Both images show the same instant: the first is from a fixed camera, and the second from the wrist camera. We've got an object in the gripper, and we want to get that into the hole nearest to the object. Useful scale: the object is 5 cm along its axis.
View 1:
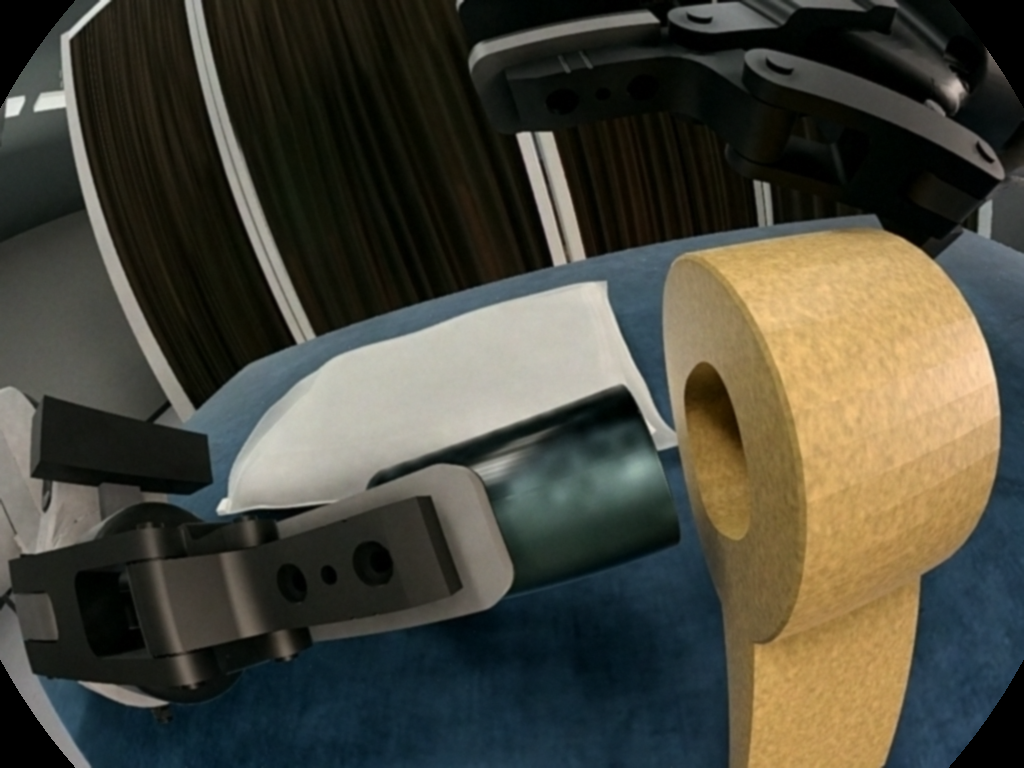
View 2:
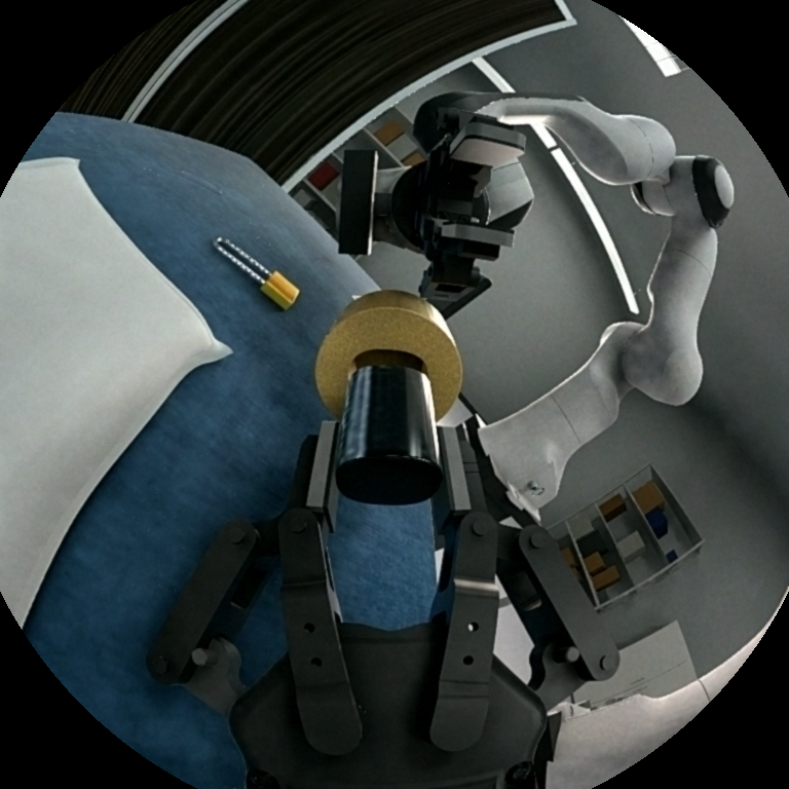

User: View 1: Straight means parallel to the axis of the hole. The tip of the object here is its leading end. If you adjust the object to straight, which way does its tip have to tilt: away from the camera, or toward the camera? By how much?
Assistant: Toward the camera, 2 degrees
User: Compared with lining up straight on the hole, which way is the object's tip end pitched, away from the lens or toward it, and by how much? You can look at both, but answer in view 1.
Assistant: Away from the lens, 2°
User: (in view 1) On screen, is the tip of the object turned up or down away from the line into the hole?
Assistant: up
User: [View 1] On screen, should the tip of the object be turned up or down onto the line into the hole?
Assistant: down
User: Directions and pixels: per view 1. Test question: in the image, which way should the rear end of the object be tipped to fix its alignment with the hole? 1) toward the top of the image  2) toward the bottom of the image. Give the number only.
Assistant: 1
